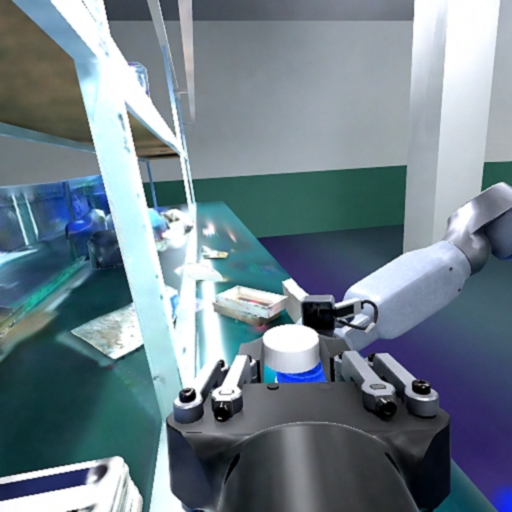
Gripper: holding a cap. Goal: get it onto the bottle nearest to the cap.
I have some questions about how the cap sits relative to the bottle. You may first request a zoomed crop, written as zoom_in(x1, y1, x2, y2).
zoom_in(230, 290, 340, 400)
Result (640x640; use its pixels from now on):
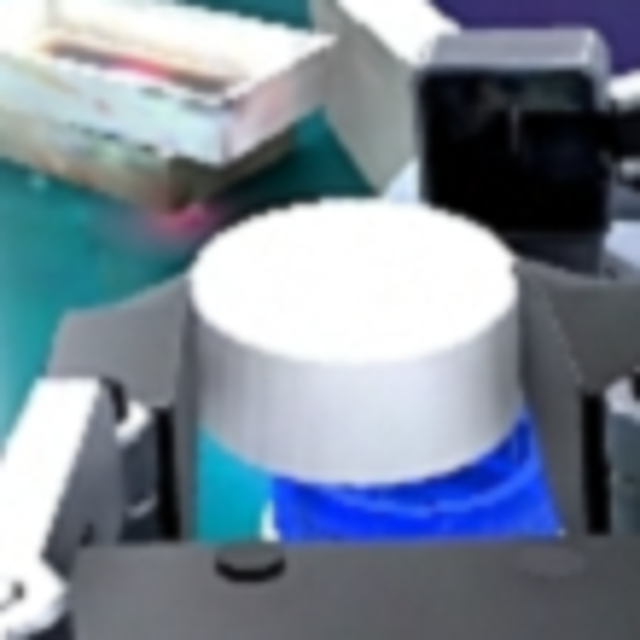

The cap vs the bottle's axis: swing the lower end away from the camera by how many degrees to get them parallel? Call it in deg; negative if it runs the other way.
+1

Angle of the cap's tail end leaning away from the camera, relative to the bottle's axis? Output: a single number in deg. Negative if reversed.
+1

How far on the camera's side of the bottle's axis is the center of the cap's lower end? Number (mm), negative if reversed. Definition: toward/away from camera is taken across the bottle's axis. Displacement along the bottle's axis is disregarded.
-2

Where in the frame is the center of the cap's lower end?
(357, 393)

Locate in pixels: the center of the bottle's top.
(412, 434)

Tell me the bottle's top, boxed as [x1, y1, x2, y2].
[276, 363, 550, 515]

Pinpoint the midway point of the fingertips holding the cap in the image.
(351, 288)

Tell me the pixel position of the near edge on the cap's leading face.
(359, 488)

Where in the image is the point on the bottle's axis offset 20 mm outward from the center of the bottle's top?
(407, 271)

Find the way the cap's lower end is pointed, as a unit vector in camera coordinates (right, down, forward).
[0.06, 0.97, 0.23]

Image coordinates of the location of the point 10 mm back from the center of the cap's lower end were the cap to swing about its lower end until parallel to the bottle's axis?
(354, 312)

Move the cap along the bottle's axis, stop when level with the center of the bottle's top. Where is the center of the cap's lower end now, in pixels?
(359, 427)
